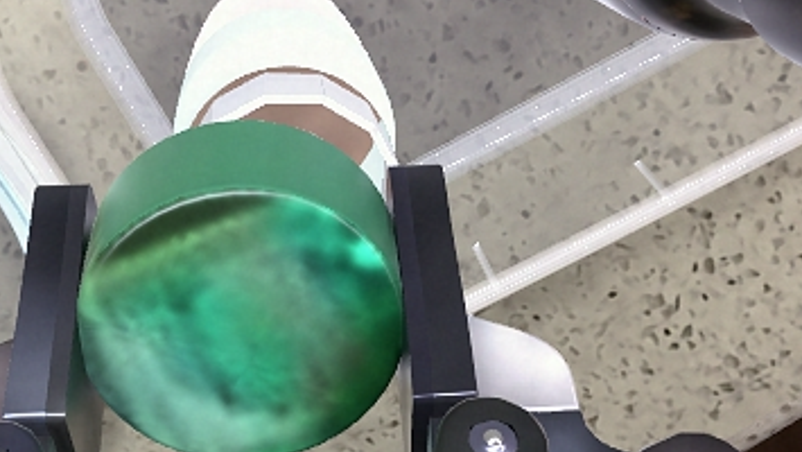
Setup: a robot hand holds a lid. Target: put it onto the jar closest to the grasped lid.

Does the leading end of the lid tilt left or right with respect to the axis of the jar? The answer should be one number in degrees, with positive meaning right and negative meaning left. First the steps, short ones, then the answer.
Leading end at [244, 258]
10 mm back along its center line: [242, 301]
If it were straight, that would be at [243, 288]
The difference has a component of 1.1 px left
At about 7.88 px/mm, that's 1.1 / 7.88 = 0.1 mm
Its back end leans asin(0.1 / 10) = 1° that way, so its leading end points right
Answer: 1
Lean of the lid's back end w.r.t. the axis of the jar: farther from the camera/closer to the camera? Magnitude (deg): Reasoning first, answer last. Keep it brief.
If it were straight, the lid would be seen about 23° from end-on
It's seen about 33° from end-on
Its back end leans 33 - 23 = 10° farther from the camera, so its leading end points closer to the camera
Answer: Farther, 10°
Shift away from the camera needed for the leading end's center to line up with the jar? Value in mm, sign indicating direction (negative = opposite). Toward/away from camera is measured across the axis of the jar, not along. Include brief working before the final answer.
Leading end at [244, 258], jar at [291, 201]
Gap along the axis ≈ 28.9 mm
Pushed straight on, it lands at [245, 188]
Its miss has a component of 14.9 px closer to the camera
Scale that way ≈ 5.92 px/mm
Offset = 14.9 / 5.92 = 2.5 mm
Answer: 2.5
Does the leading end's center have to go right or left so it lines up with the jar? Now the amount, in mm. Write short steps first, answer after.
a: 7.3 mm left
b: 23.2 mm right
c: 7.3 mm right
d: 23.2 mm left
Leading end at [244, 258], jar at [291, 201]
Gap along the axis ≈ 28.9 mm
Pushed straight on, it lands at [245, 188]
Its miss has a component of 45.7 px left
Scale that way ≈ 6.27 px/mm
Offset = 45.7 / 6.27 = 7.3 mm
Answer: c
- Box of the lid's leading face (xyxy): [91, 118, 394, 380]
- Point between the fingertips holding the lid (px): [245, 212]
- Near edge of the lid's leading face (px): [236, 118]
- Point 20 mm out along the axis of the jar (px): [296, 248]
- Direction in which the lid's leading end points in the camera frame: [-0.02, -0.48, 0.88]
